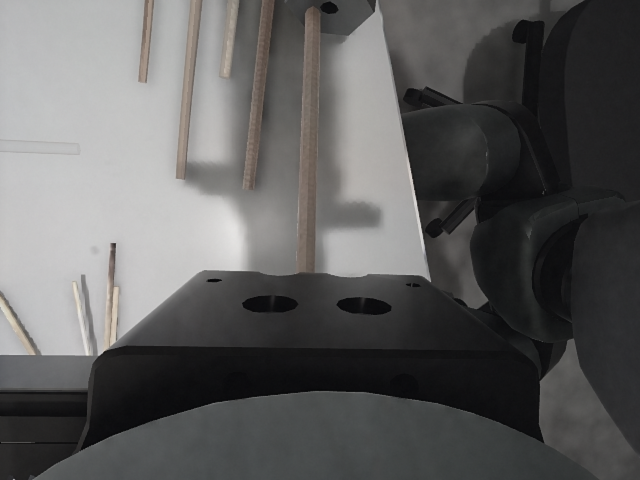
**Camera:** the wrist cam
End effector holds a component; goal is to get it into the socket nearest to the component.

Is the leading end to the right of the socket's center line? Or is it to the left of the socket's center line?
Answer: left
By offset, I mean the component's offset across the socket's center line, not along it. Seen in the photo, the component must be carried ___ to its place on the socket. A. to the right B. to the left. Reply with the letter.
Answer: A
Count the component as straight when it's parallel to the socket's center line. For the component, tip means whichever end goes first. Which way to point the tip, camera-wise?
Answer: Toward the camera.
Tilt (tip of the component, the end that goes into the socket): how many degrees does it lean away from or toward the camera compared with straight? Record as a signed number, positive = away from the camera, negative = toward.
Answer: 13°
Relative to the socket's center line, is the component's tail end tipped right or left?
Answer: right
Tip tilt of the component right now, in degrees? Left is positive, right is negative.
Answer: +4°
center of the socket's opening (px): (329, 8)
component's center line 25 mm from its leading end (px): (311, 54)
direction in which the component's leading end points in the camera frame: [0.01, -0.95, 0.31]
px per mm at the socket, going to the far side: 1.5
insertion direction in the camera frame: [0.11, -0.99, 0.10]
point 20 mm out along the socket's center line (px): (325, 47)
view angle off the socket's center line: 52°
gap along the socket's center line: 3.4 mm
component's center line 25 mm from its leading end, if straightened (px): (306, 61)
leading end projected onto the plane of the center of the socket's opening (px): (313, 6)
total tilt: 14°
